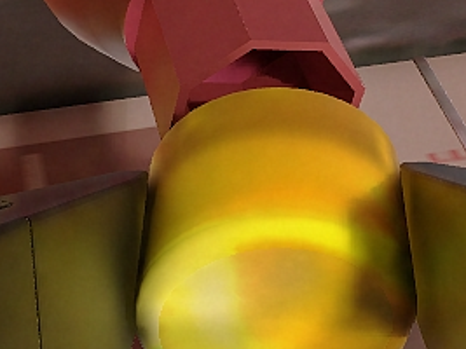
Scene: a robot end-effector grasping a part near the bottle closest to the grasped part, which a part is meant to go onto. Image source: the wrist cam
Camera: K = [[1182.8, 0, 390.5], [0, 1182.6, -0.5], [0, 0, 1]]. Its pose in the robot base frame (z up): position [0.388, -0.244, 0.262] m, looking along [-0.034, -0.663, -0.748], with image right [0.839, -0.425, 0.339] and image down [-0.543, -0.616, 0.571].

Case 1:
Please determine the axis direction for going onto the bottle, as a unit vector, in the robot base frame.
[0.00, 0.00, -1.00]

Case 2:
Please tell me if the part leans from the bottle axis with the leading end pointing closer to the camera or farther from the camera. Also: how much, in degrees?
farther, 5 deg

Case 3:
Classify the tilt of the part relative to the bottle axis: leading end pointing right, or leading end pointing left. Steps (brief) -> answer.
Leading end at (275, 173)
20 mm back along its center line: (276, 286)
If it were straight, that would be at (318, 282)
The difference has a component of 40.7 px left
At about 8.15 px/mm, that's 40.7 / 8.15 = 5.0 mm
Its back end leans asin(5.0 / 20) = 14° that way, so its leading end points right
So: right

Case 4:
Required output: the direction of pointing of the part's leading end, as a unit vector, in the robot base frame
[0.22, -0.14, -0.97]

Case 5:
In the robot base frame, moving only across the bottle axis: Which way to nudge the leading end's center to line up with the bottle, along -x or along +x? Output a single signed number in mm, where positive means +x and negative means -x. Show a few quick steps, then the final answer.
Move right ≈ 1.6 mm, along [0.97, -0.26, 0.00]
Move farther from the camera ≈ -5.2 mm, along [-0.26, -0.97, 0.00]
x: 1.6 × 0.97 + -5.2 × -0.26 = 2.9 mm
So: 2.9

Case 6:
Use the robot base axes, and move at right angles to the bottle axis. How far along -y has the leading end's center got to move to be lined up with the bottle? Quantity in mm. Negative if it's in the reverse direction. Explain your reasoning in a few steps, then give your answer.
Move right ≈ 1.6 mm, along [0.97, -0.26, 0.00]
Move farther from the camera ≈ -5.2 mm, along [-0.26, -0.97, 0.00]
y: 1.6 × -0.26 + -5.2 × -0.97 = 4.6 mm
So: -4.6

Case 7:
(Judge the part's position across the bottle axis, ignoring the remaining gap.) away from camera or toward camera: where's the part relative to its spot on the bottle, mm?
away from camera, 5.2 mm

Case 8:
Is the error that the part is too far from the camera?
Yes
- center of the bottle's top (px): (266, 119)
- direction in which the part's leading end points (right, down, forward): [-0.08, -0.58, 0.81]
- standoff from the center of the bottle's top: 5.2 mm
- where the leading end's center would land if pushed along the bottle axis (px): (266, 148)
